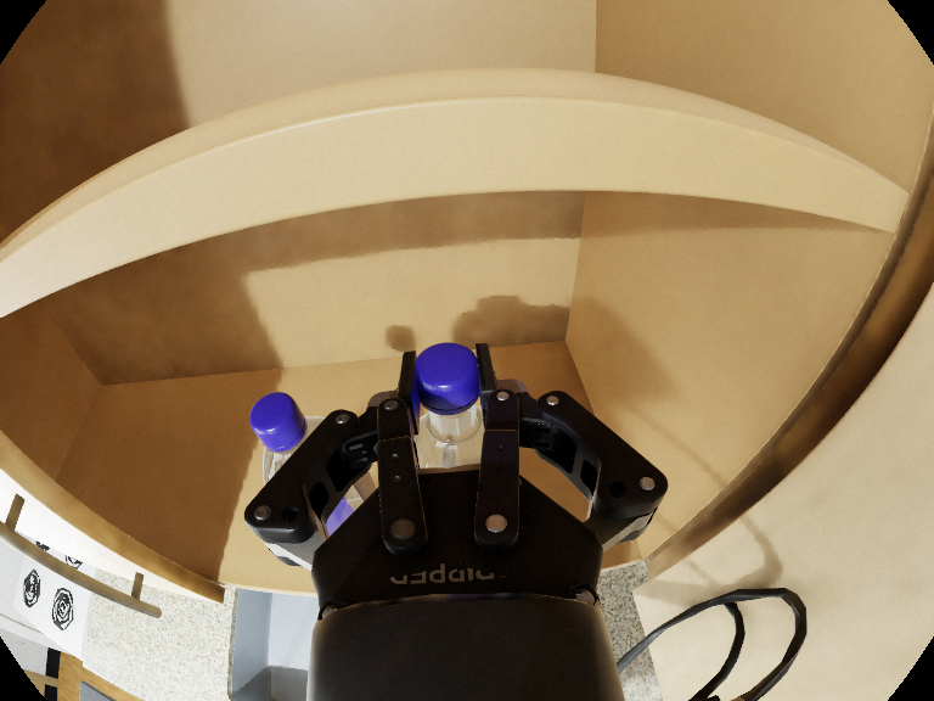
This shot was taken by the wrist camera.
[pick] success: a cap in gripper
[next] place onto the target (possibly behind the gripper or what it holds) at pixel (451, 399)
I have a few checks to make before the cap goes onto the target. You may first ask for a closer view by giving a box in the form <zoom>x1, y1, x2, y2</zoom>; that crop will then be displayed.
<zoom>370, 340, 500, 470</zoom>
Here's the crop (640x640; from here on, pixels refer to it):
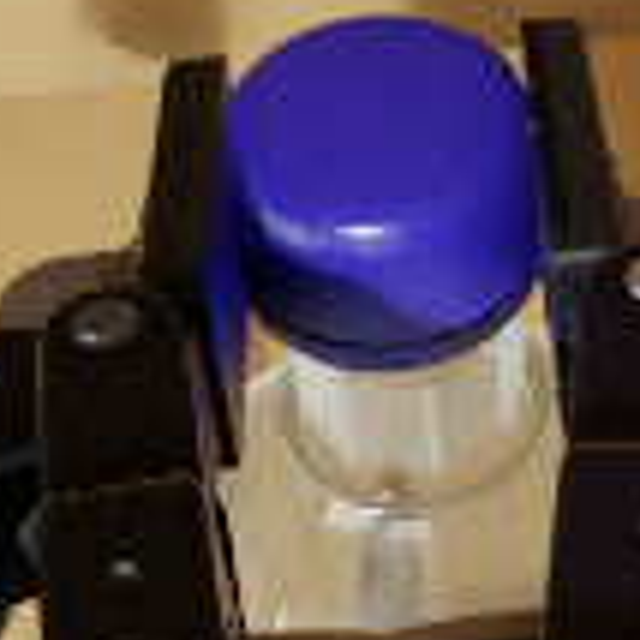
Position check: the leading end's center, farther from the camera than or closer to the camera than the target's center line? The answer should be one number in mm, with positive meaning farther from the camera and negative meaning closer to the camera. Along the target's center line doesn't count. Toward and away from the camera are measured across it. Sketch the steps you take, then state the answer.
Leading end at (390, 249), target at (402, 295)
Gap along the axis ≈ 13.0 mm
Pushed straight on, it lands at (400, 329)
Its miss has a component of 33.5 px closer to the camera
Scale that way ≈ 7.41 px/mm
Offset = 33.5 / 7.41 = 4.5 mm
Final answer: -4.5
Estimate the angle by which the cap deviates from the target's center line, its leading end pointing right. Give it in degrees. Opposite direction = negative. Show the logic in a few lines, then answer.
Leading end at (390, 249)
20 mm back along its center line: (371, 107)
If it were straight, that would be at (372, 108)
The difference has a component of 0.9 px left
At about 10.93 px/mm, that's 0.9 / 10.93 = 0.1 mm
Its top leans asin(0.1 / 20) = 0° that way
Final answer: 0
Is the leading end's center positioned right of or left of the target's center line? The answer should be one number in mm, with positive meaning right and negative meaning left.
-0.6
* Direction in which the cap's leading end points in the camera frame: [0.05, 0.73, 0.68]
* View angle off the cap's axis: 41°
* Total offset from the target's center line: 4.6 mm
